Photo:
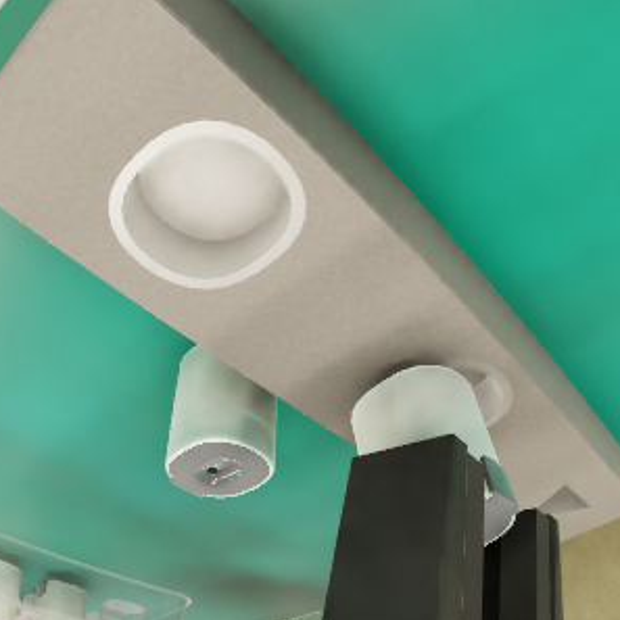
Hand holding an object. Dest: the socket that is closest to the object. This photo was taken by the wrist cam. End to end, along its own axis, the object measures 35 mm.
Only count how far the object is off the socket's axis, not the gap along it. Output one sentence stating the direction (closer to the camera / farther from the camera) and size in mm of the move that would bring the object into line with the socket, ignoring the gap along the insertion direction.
Move it 7 mm farther from the camera.

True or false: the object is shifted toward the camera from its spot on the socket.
True

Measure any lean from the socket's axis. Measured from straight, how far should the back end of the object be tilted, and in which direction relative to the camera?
3°, away from the camera

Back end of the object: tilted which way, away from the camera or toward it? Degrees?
Toward the camera, 3°

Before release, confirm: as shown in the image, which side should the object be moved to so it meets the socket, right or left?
Right

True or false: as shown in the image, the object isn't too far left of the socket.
False

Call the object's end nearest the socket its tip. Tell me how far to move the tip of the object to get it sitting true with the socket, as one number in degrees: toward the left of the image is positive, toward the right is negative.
-6°

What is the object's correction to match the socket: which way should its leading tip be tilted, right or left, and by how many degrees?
Right, 6 degrees

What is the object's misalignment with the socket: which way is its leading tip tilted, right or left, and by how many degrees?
Left, 6 degrees
